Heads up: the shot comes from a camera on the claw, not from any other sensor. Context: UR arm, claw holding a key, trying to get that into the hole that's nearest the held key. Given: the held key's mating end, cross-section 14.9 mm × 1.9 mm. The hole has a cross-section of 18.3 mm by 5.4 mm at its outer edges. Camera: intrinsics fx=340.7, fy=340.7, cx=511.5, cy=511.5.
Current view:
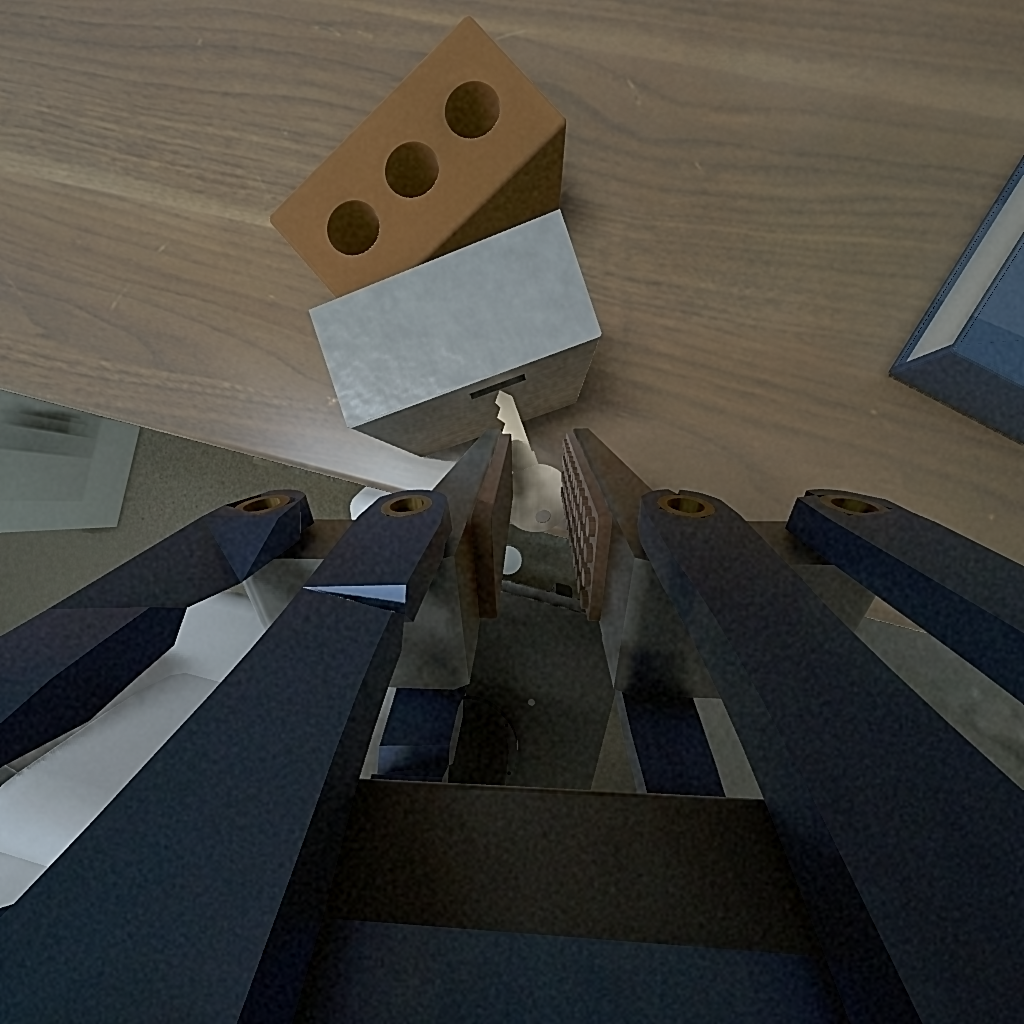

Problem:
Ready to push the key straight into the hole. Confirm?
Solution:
Yes. It's lined up and straight, so slide it straight in.

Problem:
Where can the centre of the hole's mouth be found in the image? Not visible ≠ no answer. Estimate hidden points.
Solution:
(497,386)

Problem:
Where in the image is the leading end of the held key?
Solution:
(500,391)

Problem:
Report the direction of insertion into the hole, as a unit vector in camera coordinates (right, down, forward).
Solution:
[-0.32, -0.95, 0.01]

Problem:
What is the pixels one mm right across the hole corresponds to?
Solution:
3.2

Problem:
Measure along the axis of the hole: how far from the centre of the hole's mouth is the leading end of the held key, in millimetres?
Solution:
2 mm

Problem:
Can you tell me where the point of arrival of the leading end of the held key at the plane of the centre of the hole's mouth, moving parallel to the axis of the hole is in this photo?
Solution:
(498,386)

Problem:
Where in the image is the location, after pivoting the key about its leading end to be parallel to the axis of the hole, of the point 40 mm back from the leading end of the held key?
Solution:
(541,513)

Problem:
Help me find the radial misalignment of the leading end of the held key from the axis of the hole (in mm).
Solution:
0 mm
